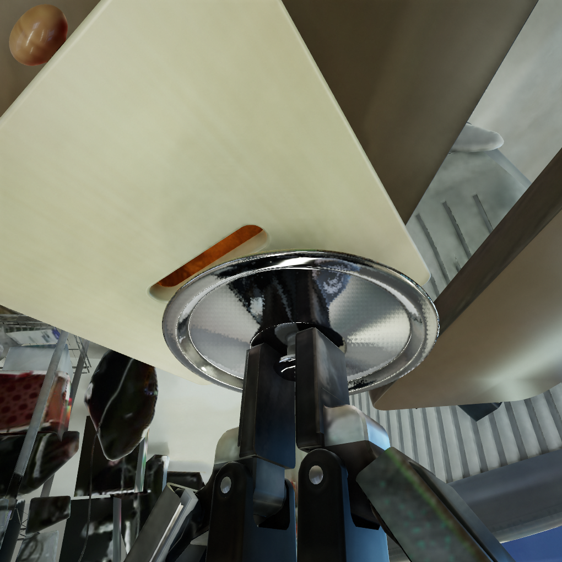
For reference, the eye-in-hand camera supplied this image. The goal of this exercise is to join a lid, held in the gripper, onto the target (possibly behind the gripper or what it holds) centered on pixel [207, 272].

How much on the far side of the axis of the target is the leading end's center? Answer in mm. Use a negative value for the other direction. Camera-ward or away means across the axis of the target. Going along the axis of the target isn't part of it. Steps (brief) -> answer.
Leading end at (288, 339), target at (207, 272)
Gap along the axis ≈ 29.0 mm
Pushed straight on, it lands at (278, 281)
Its miss has a component of 14.5 px away from the camera
Scale that way ≈ 1.6 px/mm
Offset = 14.5 / 1.6 = 9.1 mm
=> 9.1
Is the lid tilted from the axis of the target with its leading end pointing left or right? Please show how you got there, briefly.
Leading end at (288, 339)
10 mm back along its center line: (288, 363)
If it were straight, that would be at (292, 362)
The difference has a component of 4.3 px left
At about 2.77 px/mm, that's 4.3 / 2.77 = 1.6 mm
Its tail end leans asin(1.6 / 10) = 9° that way, so its leading end points right
=> right
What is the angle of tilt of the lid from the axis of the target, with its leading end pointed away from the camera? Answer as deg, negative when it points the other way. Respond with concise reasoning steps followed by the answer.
Leading end at (288, 339)
10 mm back along its center line: (288, 363)
If it were straight, that would be at (292, 362)
The difference has a component of 0.1 px away from the camera
At about 1.34 px/mm, that's 0.1 / 1.34 = 0.1 mm
Its tail end leans asin(0.1 / 10) = 1° that way, so its leading end points towards the camera
=> -1
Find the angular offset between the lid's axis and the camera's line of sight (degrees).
59°
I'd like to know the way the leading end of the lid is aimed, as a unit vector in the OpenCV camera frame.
[0.02, -0.76, 0.65]
